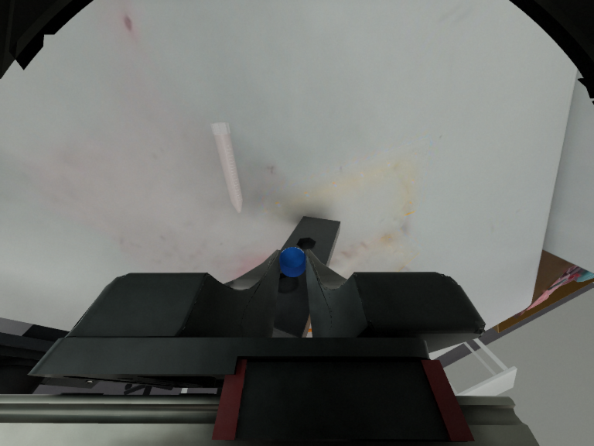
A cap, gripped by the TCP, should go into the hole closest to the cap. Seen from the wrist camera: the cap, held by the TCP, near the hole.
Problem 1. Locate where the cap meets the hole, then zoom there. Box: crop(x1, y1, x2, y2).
crop(260, 230, 360, 330)
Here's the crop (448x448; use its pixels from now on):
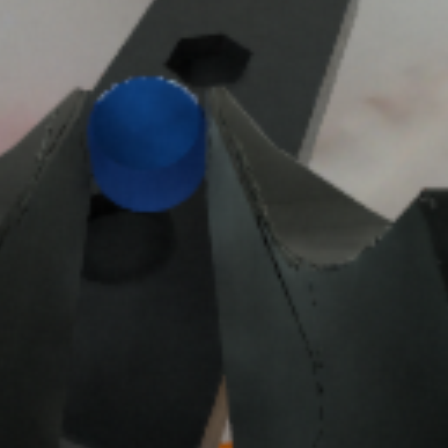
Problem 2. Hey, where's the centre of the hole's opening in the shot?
(116, 233)
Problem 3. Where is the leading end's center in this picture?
(149, 157)
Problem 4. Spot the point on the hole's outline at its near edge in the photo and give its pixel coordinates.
(120, 283)
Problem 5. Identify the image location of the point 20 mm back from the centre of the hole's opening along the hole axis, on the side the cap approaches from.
(107, 164)
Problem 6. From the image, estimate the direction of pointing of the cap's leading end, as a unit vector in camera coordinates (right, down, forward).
[0.03, 0.67, 0.74]
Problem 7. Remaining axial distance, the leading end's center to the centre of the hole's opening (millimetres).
24.3 mm
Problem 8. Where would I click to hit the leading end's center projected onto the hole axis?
(105, 147)
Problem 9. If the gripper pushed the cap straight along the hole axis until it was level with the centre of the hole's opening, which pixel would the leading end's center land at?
(157, 243)
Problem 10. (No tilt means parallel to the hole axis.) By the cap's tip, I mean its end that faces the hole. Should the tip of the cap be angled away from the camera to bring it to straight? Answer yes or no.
no
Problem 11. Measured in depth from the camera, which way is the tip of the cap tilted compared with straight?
Away from the camera
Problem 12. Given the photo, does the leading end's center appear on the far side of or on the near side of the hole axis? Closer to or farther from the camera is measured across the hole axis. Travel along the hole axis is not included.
near side
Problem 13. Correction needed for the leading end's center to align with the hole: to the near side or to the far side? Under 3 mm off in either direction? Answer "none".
far side
